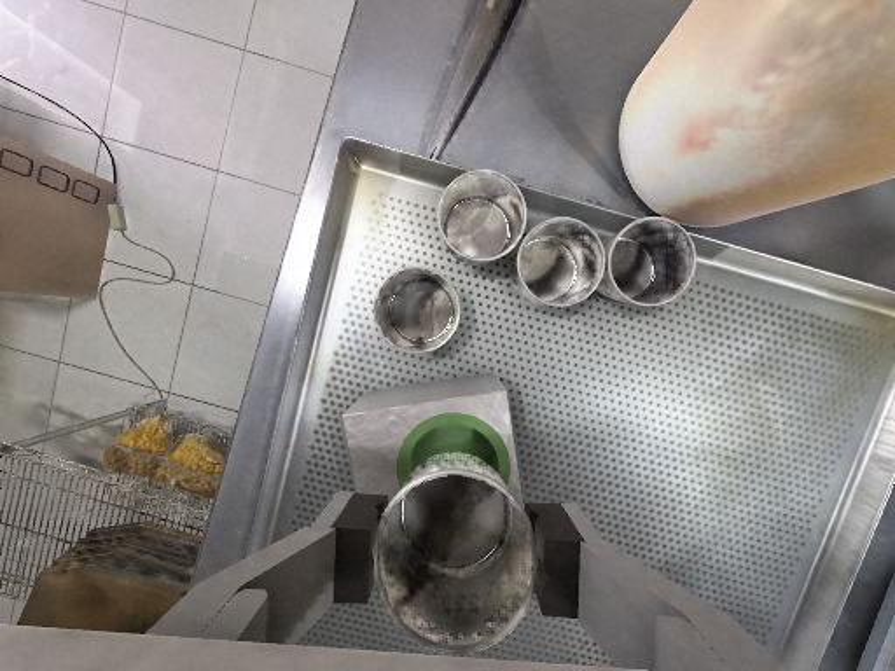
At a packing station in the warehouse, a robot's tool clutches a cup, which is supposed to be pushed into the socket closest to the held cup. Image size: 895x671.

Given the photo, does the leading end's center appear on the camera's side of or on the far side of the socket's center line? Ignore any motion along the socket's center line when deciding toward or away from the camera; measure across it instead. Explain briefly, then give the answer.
Leading end at (454, 509), socket at (453, 468)
Gap along the axis ≈ 28.7 mm
Pushed straight in, it lands at (452, 463)
Its miss has a component of 5.1 px towards the camera
Scale that way ≈ 2.12 px/mm
Offset = 5.1 / 2.12 = 2.4 mm
Answer: camera's side

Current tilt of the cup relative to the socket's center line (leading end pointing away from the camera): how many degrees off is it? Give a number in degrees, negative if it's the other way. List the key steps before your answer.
If it were straight, the cup would be seen about 38° from end-on
It's seen about 26° from end-on
Its rear end leans 38 - 26 = 12° towards the camera, so its leading end points away from the camera
Answer: +12

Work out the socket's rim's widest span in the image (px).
91

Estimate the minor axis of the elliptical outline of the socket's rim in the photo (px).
87

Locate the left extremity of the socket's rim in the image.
(407, 470)

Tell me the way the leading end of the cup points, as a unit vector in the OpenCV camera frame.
[0.02, 0.14, 0.99]

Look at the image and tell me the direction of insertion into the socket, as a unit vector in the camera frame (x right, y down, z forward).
[0.00, -0.07, 1.00]

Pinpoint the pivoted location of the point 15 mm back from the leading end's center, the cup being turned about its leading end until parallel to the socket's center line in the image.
(455, 547)

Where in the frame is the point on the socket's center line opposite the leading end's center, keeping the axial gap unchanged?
(455, 516)
